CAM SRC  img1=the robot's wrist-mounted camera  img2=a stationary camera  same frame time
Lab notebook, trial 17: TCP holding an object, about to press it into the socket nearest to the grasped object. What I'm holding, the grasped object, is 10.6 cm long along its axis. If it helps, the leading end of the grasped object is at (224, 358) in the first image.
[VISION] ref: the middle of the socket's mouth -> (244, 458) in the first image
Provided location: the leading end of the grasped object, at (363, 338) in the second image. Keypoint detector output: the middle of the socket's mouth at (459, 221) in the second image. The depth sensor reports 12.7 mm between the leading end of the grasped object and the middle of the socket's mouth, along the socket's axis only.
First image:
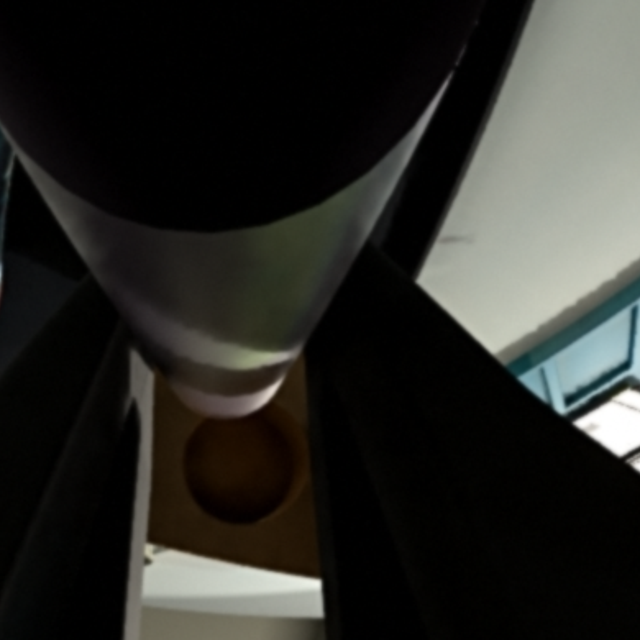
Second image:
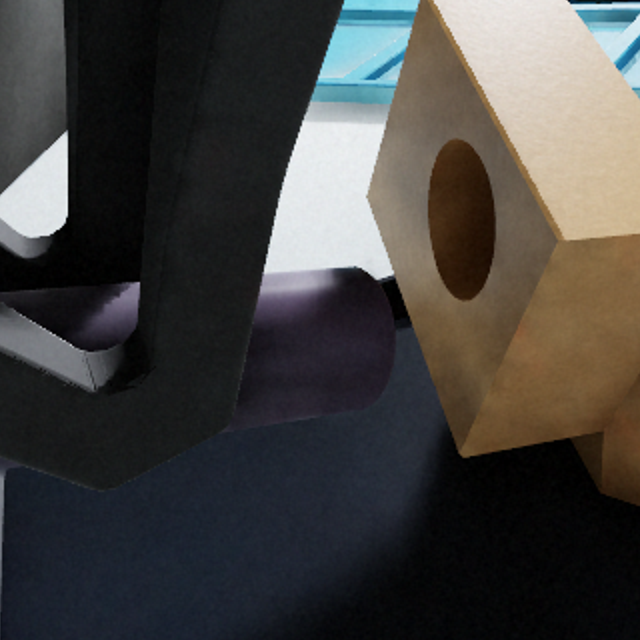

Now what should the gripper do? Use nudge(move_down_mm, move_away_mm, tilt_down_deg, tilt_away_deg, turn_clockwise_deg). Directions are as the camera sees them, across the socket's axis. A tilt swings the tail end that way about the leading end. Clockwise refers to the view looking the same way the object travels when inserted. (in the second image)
nudge(-13.0, -4.5, 1, 10, 0)
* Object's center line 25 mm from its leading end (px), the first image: (223, 318)
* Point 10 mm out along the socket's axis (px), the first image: (255, 449)
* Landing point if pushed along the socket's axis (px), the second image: (457, 325)
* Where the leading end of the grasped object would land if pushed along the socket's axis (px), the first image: (214, 381)
